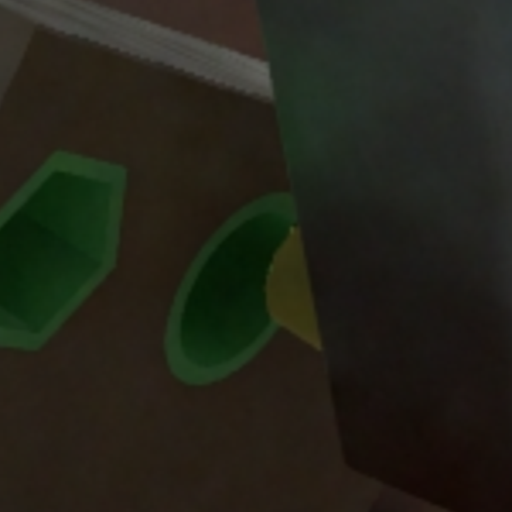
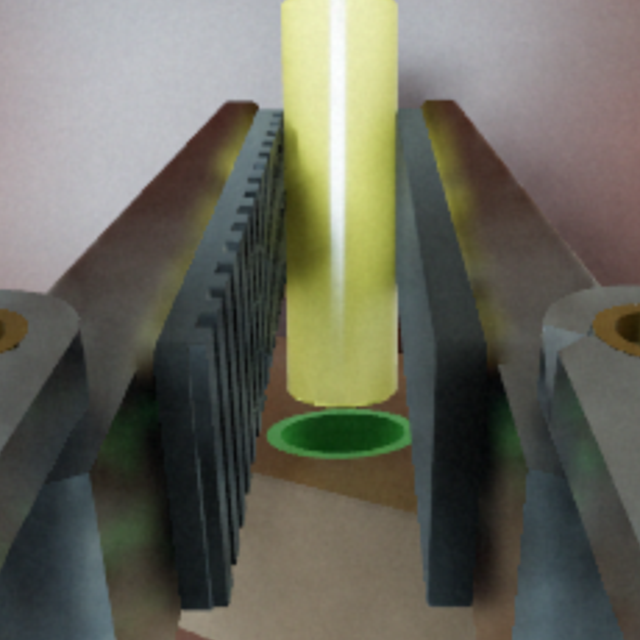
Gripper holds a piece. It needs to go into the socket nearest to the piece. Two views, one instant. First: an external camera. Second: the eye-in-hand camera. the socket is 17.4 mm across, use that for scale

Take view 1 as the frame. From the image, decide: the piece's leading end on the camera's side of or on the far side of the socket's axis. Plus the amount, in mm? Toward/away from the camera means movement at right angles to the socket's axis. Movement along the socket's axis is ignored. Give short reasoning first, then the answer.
View 1: leading end at (301, 249), socket at (241, 290)
View 2: leading end at (342, 403), socket at (342, 431)
Let g be the gap along the axis, d the offset away from view 1's camera, and s the offset downward in view 1
s ≈ -6.4 mm
In view 1 it looks 2.7 mm out along the axis: 0.87 g + 0.48 d + 0.01 s = 2.7
In view 2 it looks 0.1 mm across the axis (right is positive): -0.69 d + 0.73 s = 0.1
Solving: g = 7.0 mm, d = -6.9 mm
Final answer: Camera's side, 6.9 mm
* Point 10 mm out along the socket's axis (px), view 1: (320, 339)
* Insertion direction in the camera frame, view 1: [-0.60, -0.44, 0.67]
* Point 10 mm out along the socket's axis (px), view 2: (341, 362)
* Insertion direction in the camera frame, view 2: [0.02, 0.98, 0.18]
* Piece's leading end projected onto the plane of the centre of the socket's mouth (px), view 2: (344, 454)
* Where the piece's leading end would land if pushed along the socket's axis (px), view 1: (245, 216)
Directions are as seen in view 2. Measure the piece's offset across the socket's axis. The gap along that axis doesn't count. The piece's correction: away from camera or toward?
Away from the camera.
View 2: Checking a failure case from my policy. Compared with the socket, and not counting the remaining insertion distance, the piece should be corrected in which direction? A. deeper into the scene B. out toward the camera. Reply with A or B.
A
